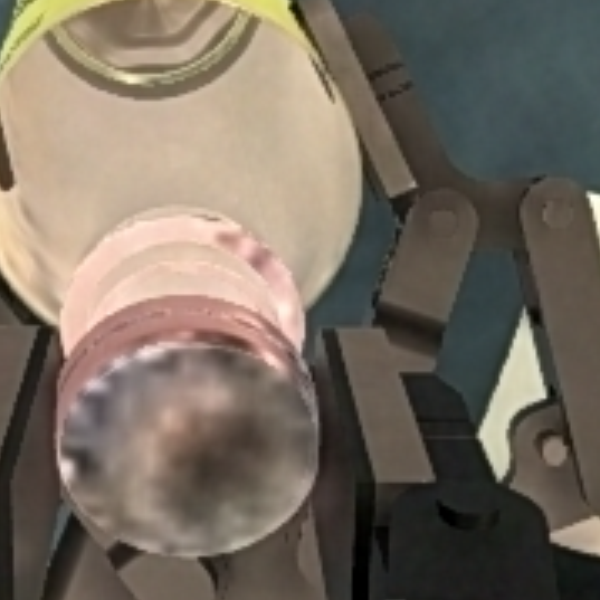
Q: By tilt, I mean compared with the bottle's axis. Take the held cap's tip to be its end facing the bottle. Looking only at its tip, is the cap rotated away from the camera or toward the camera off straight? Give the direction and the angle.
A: Toward the camera, 5°

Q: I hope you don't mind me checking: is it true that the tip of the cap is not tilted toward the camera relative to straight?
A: No

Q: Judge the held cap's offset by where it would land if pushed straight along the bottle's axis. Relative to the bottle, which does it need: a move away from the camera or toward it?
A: away

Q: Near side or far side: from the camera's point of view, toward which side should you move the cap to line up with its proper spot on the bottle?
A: Far side

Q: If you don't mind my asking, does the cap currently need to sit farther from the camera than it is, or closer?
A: farther
